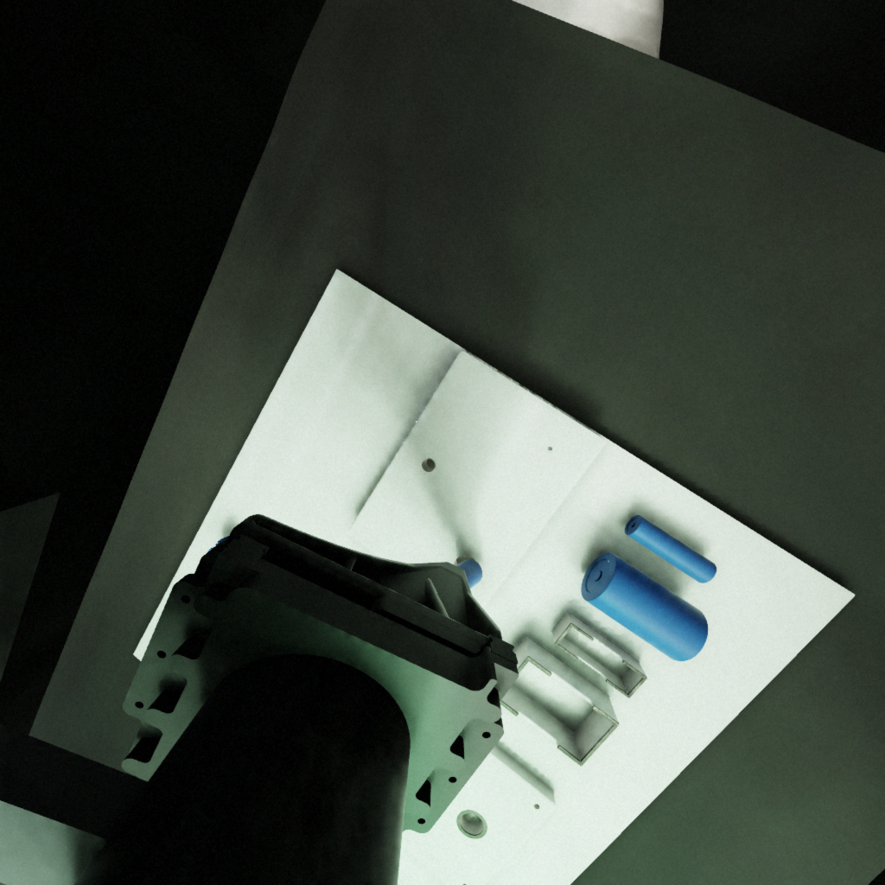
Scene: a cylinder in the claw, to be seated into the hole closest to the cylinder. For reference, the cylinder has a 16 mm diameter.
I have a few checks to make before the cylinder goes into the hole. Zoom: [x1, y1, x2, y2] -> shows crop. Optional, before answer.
[420, 510, 520, 610]
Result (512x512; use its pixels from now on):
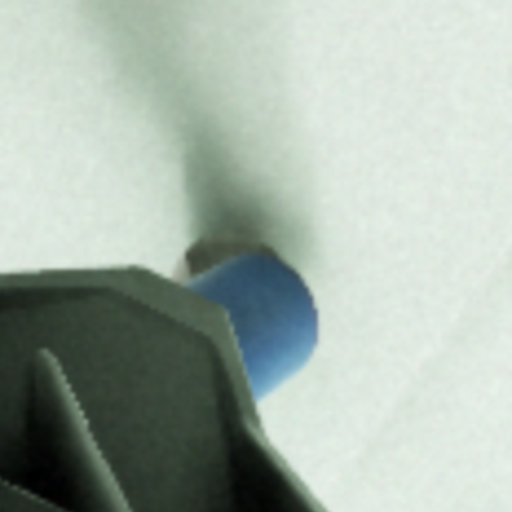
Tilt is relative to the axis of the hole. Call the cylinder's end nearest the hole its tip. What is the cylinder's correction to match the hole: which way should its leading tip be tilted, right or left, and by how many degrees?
Left, 20 degrees
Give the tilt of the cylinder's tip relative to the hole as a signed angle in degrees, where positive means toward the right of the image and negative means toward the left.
+20°
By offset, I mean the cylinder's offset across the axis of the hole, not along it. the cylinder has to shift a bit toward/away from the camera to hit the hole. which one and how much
away, 1.2 mm
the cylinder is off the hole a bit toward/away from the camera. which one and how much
toward, 1.2 mm
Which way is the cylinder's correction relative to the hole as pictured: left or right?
Left
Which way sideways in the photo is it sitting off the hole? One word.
right
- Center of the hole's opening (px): x=232, y=296
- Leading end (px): x=262, y=315
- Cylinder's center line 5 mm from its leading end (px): x=245, y=326
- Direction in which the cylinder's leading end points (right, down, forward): [0.49, 0.08, 0.87]
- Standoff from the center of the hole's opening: 5.2 mm
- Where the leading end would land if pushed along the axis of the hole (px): x=266, y=297
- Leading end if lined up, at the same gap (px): x=227, y=314
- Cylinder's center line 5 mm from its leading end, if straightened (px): x=257, y=334
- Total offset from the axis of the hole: 4.5 mm
